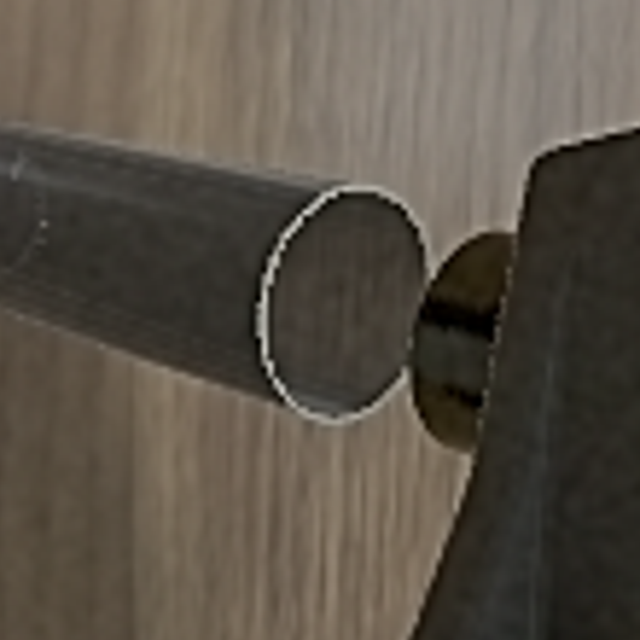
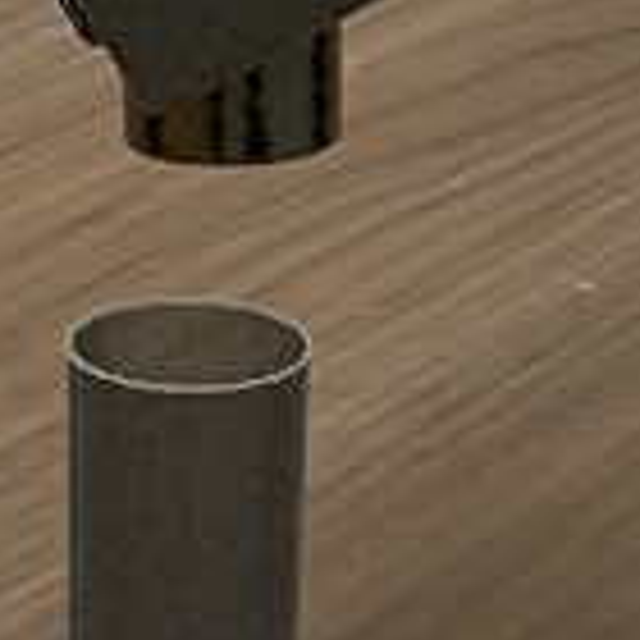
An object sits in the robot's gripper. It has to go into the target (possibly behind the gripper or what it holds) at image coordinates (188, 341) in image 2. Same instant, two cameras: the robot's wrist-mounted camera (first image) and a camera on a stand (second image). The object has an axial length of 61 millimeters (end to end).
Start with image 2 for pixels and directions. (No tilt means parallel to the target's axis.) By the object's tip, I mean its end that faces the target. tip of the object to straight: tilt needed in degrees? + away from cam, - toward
+2.7°
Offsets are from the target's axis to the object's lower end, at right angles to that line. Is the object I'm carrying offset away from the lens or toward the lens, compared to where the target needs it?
It's offset toward the lens.
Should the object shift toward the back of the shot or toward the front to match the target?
Toward the back
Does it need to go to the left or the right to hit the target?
left
